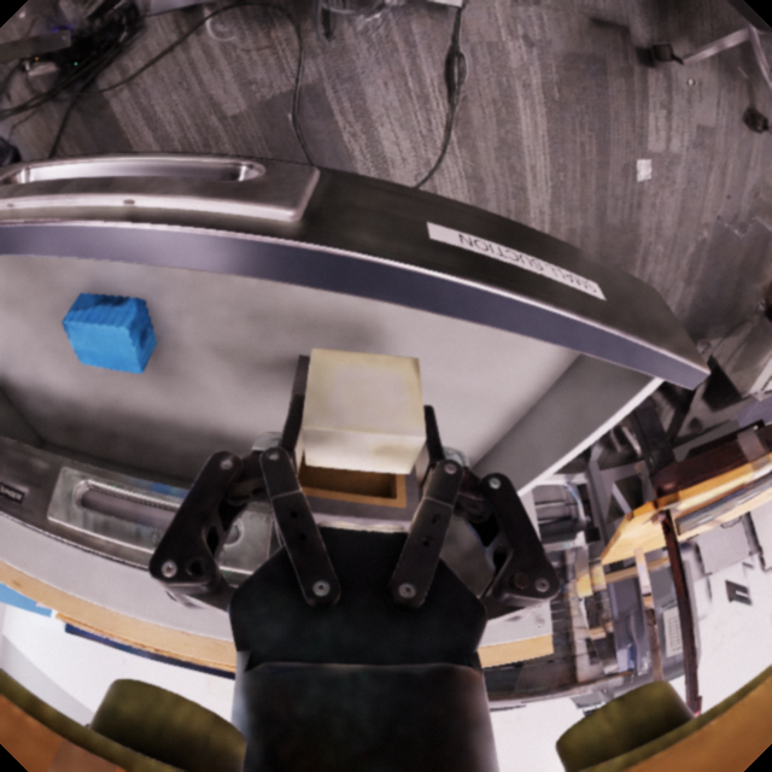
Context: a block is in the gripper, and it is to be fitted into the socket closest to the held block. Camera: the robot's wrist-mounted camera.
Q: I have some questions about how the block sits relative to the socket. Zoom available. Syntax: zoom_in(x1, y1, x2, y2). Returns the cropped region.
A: zoom_in(270, 330, 450, 510)
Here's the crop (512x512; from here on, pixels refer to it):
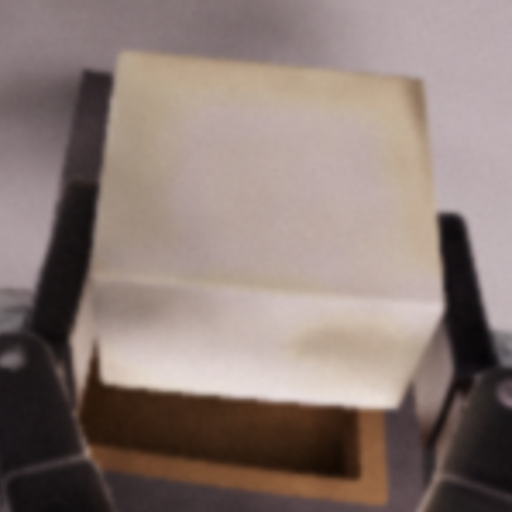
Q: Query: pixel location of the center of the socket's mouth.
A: [225, 355]
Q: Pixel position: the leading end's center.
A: [252, 289]
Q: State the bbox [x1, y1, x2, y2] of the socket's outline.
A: [73, 235, 360, 480]
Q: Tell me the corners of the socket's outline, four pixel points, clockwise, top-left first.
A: [102, 235], [357, 274], [360, 480], [73, 446]
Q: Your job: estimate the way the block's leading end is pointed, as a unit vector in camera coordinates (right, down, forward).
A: [-0.15, 0.58, 0.80]
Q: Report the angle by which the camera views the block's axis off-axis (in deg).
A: 28.7
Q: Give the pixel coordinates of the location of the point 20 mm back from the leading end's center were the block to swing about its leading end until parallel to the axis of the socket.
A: [276, 231]
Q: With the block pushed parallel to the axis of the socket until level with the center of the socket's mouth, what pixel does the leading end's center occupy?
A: [229, 345]
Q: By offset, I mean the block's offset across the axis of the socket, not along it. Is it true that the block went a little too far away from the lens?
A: Yes
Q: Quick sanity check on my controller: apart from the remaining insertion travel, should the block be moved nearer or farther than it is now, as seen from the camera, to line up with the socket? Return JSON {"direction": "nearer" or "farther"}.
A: {"direction": "nearer"}
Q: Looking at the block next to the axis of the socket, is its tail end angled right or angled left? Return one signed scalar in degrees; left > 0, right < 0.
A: 5.8
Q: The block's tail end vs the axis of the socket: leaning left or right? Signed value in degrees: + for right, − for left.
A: -5.8
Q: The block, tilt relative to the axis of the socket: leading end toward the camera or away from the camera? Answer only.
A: Away
